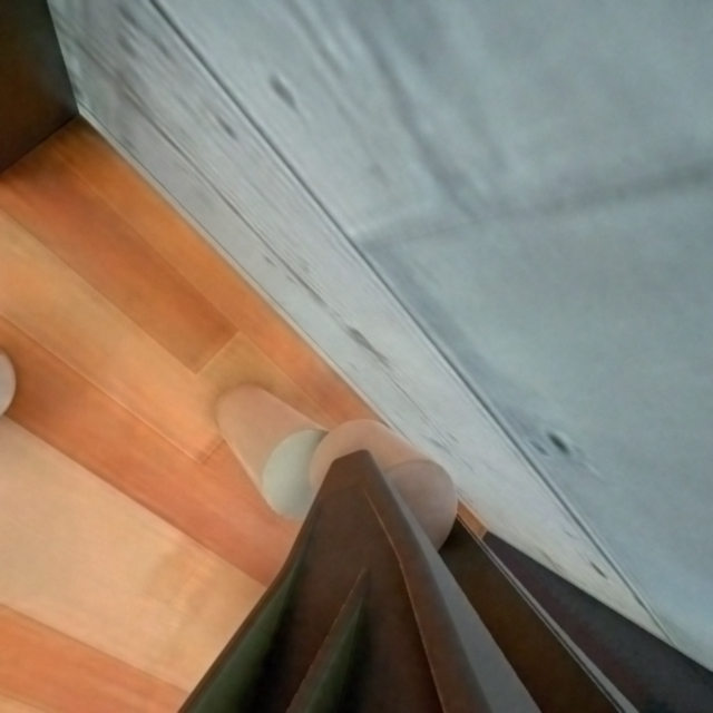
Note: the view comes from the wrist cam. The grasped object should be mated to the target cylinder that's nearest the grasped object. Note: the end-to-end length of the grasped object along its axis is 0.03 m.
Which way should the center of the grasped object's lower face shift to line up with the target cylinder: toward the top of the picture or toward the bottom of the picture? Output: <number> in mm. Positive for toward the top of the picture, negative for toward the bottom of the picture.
-6
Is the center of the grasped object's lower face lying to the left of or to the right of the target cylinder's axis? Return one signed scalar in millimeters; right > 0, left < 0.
+9
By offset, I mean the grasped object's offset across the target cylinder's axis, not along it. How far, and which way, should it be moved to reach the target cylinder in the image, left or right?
9 mm left
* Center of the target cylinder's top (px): (308, 474)
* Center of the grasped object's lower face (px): (356, 466)
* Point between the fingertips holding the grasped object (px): (393, 482)
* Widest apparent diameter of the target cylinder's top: 98 px
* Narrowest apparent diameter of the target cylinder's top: 82 px
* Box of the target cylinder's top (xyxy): [261, 428, 350, 521]
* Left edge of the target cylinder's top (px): (261, 483)
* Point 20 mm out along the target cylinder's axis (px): (334, 499)
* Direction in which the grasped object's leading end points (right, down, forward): [-0.39, -0.18, 0.90]
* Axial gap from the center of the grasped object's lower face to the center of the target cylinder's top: 15 mm
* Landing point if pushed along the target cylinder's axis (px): (335, 451)
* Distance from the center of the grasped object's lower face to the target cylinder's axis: 11 mm
